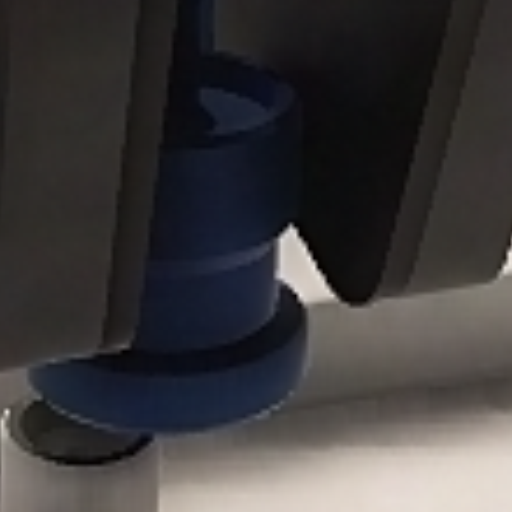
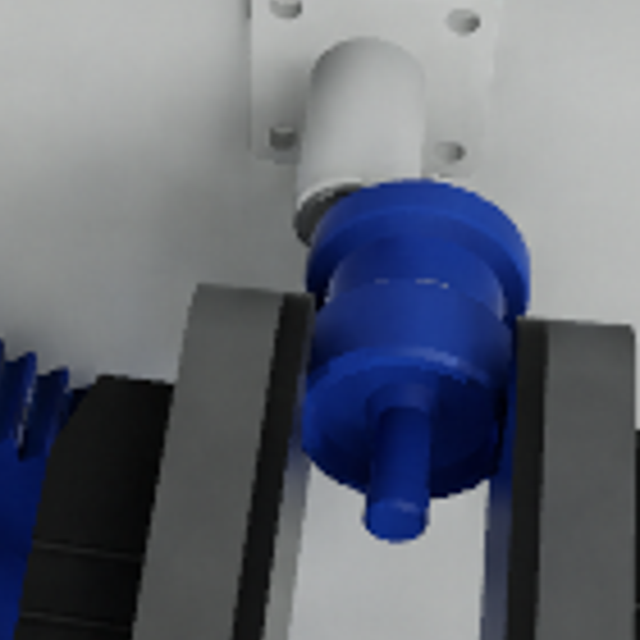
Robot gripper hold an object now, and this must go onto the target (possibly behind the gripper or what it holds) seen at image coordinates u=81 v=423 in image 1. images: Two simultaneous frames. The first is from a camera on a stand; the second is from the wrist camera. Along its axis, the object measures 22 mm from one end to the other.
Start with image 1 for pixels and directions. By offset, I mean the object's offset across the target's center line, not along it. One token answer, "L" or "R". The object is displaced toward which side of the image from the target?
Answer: R
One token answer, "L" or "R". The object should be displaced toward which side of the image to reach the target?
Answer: L
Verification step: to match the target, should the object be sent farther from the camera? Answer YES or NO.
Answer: NO
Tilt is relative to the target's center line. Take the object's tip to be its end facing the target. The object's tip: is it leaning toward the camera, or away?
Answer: toward
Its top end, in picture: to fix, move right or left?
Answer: right
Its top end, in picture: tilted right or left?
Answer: left
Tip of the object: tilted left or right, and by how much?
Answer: Right by 3°
